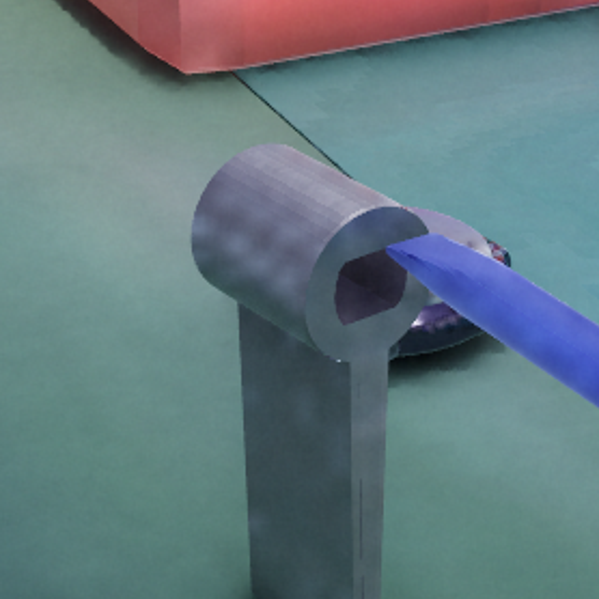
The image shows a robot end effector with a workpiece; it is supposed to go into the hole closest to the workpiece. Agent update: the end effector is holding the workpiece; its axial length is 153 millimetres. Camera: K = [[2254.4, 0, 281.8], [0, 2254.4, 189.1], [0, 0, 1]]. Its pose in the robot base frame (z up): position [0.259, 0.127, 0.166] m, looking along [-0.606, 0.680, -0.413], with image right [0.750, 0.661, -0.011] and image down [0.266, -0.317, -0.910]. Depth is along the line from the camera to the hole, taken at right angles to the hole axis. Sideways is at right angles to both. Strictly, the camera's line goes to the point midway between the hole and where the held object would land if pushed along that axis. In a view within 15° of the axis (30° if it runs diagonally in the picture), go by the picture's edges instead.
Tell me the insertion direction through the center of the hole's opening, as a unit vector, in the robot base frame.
[-0.98, 0.21, 0.00]
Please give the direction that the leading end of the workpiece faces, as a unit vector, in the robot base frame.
[-0.97, 0.25, 0.05]
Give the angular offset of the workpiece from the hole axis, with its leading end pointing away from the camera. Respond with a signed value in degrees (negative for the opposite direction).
0
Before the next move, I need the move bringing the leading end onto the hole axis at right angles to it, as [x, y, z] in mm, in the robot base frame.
[-0.9, -4.4, -5.9]
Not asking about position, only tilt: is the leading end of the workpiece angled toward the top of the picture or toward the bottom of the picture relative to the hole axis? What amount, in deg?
Up, 4°
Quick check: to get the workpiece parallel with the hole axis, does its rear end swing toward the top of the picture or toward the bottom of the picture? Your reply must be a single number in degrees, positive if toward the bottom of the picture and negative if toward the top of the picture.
-4
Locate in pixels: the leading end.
[409, 241]
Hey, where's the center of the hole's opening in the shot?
[371, 284]
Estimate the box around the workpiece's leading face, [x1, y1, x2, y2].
[383, 230, 435, 253]
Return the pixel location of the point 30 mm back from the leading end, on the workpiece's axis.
[558, 339]
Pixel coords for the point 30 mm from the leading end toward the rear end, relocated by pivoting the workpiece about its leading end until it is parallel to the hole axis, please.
[567, 326]
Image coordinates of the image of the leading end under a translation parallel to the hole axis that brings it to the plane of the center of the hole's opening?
[398, 235]
